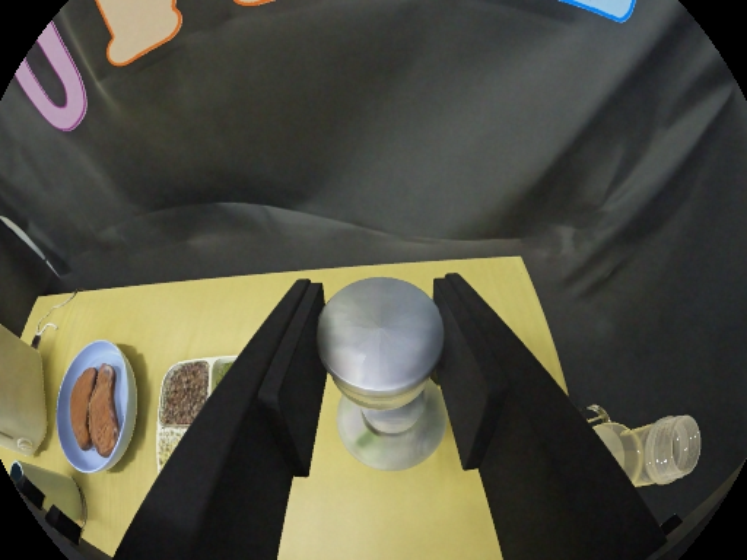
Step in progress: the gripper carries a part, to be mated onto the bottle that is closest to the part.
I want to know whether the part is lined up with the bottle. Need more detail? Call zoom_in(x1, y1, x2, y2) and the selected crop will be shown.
zoom_in(290, 280, 470, 460)
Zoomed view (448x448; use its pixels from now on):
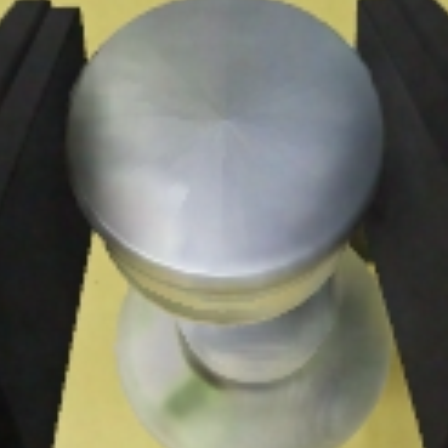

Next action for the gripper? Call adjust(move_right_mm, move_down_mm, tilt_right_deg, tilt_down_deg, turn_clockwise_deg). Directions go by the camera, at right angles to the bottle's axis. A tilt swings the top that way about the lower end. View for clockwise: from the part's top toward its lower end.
adjust(3.6, 1.9, -1, -1, 0)
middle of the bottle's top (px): [256, 284]
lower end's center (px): [226, 203]
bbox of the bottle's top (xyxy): [168, 204, 342, 368]
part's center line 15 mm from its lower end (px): [225, 152]
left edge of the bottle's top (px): [168, 285]
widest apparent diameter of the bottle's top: 175 px
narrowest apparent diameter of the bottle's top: 164 px
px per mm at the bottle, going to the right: 6.5
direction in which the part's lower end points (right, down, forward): [0.03, 0.58, 0.82]

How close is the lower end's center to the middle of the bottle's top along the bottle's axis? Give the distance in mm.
Unclear when looking along the axis: probably 25 to 38 mm. A look from the side would help.
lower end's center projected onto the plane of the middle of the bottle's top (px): [232, 273]
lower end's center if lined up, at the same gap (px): [258, 217]
